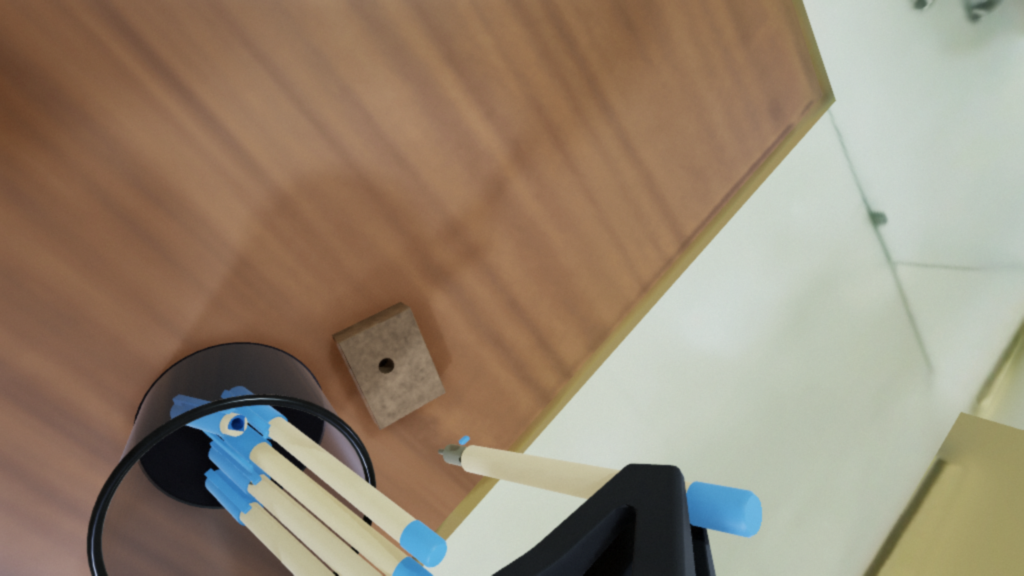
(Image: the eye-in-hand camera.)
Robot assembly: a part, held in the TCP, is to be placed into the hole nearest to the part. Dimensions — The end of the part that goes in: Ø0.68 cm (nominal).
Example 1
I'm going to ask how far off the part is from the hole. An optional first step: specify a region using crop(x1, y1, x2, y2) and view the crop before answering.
crop(300, 310, 490, 500)
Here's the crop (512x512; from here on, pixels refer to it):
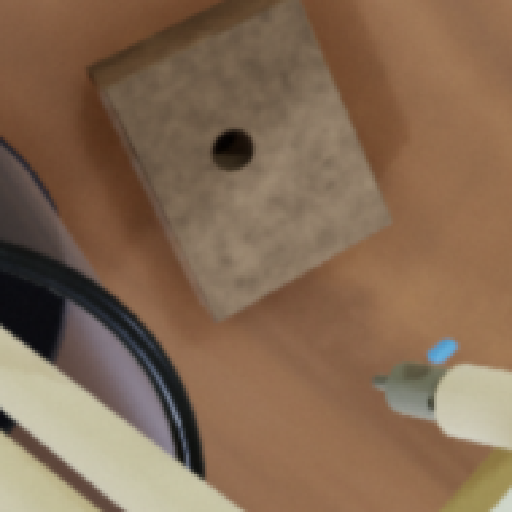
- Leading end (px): (374, 380)
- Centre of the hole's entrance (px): (233, 150)
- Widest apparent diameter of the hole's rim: 44 px
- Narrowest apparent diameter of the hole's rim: 39 px
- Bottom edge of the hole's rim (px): (233, 171)
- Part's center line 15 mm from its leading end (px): (441, 393)
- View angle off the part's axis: 36°
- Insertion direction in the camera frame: [-0.48, -0.15, 0.87]
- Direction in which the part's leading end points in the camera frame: [-0.67, 0.10, 0.73]
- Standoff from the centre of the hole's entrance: 91.2 mm
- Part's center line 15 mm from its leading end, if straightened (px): (417, 428)
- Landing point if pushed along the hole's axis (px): (200, 183)

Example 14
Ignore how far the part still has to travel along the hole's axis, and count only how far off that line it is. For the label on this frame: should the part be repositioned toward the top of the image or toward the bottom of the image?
Top

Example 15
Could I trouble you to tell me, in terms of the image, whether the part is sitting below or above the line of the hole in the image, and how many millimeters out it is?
Below, 5.4 mm

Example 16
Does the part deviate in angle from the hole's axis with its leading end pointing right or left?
Left

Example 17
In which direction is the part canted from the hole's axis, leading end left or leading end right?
Left

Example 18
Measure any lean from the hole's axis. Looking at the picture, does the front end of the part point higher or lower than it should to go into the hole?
lower

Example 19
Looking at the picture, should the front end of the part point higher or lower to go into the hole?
higher
